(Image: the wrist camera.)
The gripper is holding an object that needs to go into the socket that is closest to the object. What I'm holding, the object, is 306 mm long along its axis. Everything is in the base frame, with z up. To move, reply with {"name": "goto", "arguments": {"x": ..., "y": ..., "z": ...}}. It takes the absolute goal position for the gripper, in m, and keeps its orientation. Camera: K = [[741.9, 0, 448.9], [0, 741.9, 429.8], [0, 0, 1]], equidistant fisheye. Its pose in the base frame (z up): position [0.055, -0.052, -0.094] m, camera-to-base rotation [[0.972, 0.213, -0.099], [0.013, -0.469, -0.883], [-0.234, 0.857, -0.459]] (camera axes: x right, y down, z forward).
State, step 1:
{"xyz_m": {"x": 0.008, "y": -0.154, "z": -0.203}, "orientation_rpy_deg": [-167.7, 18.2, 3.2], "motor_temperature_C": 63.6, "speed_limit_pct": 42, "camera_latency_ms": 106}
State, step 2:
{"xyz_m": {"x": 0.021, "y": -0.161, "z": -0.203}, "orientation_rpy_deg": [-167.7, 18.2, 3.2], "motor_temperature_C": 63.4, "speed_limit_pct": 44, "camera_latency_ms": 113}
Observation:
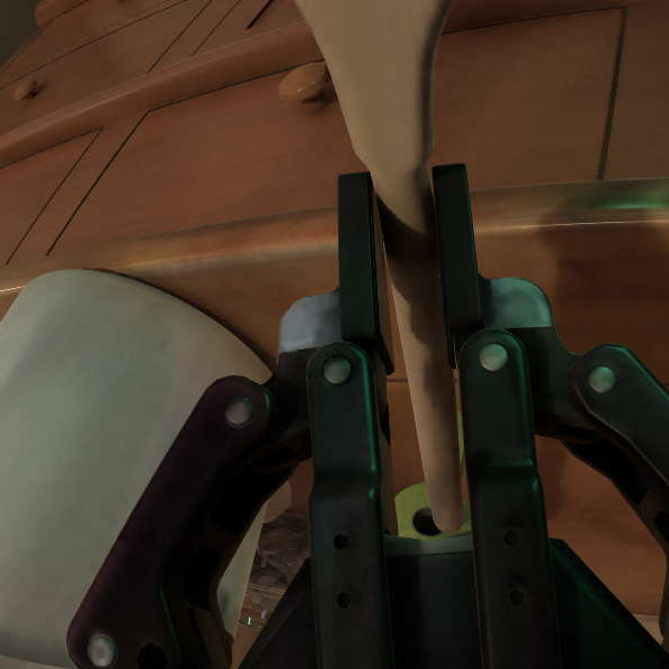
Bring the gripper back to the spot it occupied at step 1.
{"name": "goto", "arguments": {"x": 0.008, "y": -0.154, "z": -0.203}}

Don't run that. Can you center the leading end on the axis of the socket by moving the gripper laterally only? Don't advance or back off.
{"name": "goto", "arguments": {"x": 0.012, "y": -0.161, "z": -0.205}}
